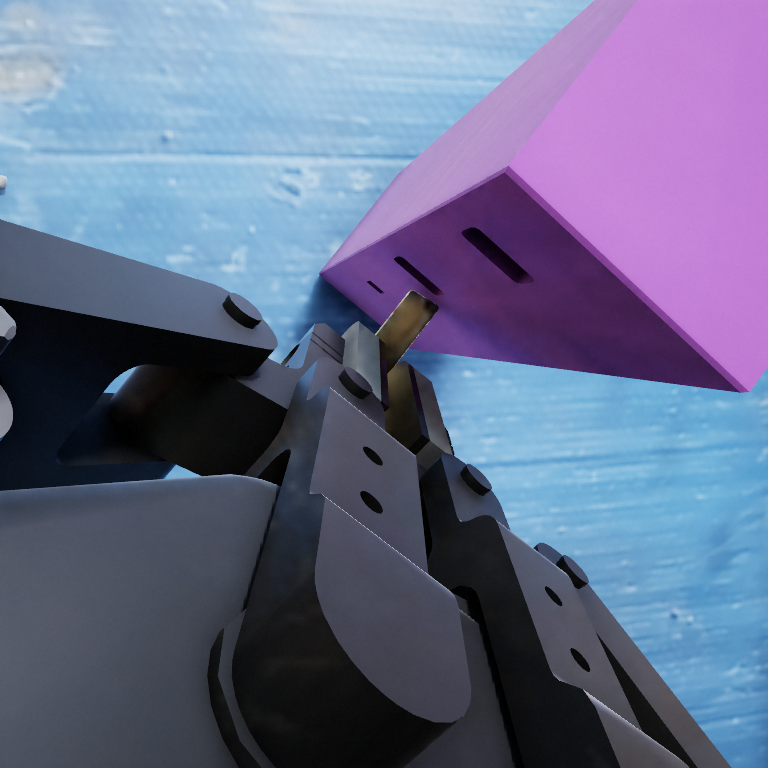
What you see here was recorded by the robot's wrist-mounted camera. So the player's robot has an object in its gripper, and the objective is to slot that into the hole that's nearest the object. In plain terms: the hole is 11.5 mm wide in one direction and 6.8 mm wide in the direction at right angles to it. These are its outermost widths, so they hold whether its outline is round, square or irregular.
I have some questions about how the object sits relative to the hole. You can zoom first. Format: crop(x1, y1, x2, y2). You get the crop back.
crop(350, 240, 490, 380)
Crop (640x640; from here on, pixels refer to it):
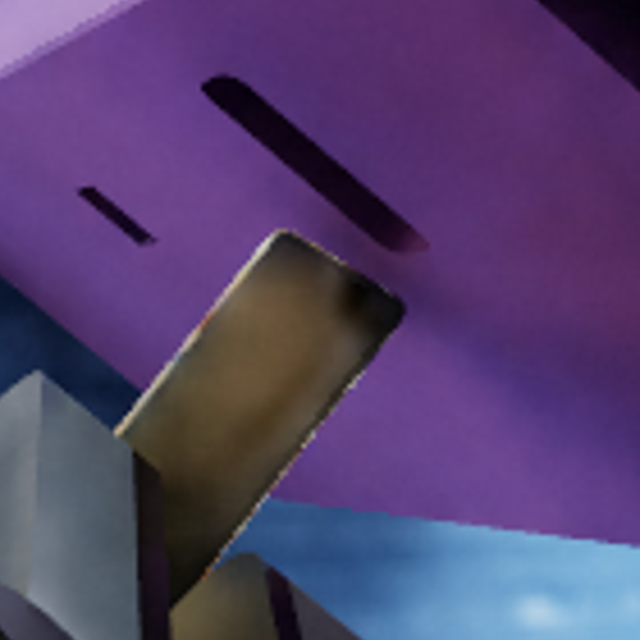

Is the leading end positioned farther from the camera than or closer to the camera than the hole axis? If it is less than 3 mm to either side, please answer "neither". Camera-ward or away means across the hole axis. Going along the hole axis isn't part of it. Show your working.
Leading end at (350, 259), hole at (314, 166)
Gap along the axis ≈ 0.5 mm
Pushed straight in, it lands at (356, 251)
Its miss has a component of 40.3 px farther from the camera
Scale that way ≈ 4.86 px/mm
Offset = 40.3 / 4.86 = 8.3 mm
Answer: Farther

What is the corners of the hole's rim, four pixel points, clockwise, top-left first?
(193, 85), (231, 70), (438, 249), (392, 255)

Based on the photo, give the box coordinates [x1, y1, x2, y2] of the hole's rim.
[193, 70, 438, 255]

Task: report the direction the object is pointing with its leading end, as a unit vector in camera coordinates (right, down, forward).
[0.61, -0.79, 0.08]

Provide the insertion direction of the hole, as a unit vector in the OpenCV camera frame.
[0.61, -0.79, 0.07]
